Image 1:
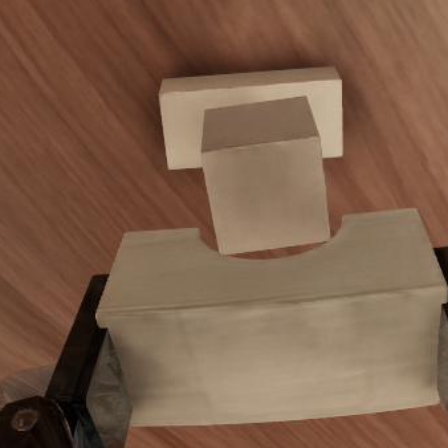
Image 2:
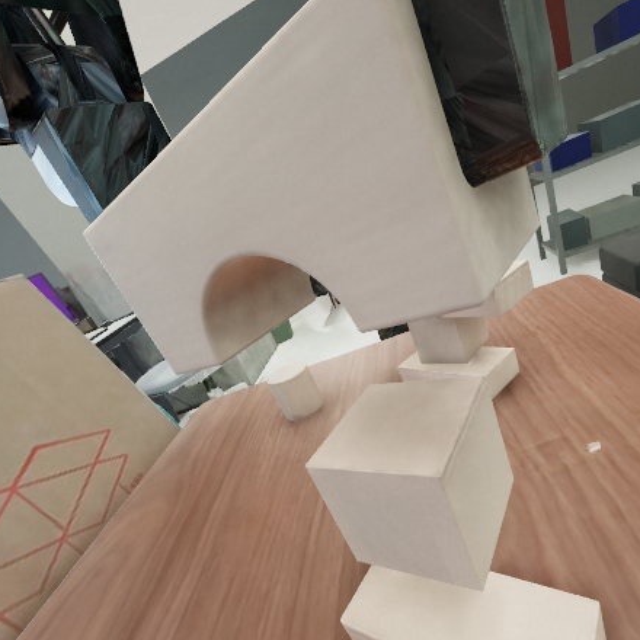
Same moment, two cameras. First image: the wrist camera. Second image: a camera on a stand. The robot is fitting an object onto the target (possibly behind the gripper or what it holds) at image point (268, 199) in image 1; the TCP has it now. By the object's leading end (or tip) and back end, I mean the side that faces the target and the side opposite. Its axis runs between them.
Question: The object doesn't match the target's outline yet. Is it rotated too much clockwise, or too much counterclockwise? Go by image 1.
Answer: It's rotated too much clockwise.

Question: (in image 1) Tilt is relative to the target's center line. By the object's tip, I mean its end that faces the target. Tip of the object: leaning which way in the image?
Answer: Right

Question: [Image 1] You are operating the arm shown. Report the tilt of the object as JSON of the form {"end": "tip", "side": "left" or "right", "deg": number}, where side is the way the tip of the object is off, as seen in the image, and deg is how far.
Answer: {"end": "tip", "side": "right", "deg": 3.2}

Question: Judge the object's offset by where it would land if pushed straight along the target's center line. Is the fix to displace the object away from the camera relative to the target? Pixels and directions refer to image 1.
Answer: No

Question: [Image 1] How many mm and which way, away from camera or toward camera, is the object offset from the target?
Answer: 5.1 mm away from the camera.

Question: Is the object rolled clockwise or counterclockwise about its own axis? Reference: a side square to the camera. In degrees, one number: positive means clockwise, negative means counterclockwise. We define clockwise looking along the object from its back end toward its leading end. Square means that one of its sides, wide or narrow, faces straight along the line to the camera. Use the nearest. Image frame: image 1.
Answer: -4.5

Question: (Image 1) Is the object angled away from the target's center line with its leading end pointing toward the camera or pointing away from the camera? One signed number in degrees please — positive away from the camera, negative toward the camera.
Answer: 1.4

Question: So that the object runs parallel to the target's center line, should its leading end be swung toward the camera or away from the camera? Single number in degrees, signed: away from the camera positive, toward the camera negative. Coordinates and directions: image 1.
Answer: -1.4

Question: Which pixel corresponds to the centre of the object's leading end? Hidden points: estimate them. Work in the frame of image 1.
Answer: [275, 278]

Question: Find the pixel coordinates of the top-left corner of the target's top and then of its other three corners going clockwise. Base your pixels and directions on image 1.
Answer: [198, 152], [321, 135], [332, 241], [218, 257]

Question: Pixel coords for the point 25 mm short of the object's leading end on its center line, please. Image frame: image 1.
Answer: [276, 354]

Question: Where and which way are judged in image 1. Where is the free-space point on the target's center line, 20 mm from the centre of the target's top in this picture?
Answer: [273, 243]

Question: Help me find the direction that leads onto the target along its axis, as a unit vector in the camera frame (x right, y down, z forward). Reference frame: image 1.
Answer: [-0.06, -0.35, 0.94]

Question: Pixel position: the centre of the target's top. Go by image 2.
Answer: [395, 418]

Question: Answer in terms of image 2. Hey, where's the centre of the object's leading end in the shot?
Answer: [331, 313]

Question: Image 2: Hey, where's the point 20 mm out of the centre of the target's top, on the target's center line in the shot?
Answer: [360, 331]

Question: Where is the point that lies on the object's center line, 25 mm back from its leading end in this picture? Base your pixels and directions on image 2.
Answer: [260, 159]

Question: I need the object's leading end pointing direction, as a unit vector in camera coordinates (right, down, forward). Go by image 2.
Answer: [0.41, 0.84, 0.35]

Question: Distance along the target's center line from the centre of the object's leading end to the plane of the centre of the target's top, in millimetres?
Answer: 26.1 mm

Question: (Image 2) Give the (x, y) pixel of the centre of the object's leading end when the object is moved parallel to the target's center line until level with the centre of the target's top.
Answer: [383, 434]

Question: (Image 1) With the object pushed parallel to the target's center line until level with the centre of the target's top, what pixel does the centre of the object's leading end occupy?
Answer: [268, 217]

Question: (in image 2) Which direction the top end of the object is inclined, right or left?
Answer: It is inclined to the left.

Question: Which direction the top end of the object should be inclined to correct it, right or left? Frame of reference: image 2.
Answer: It should be inclined to the right.
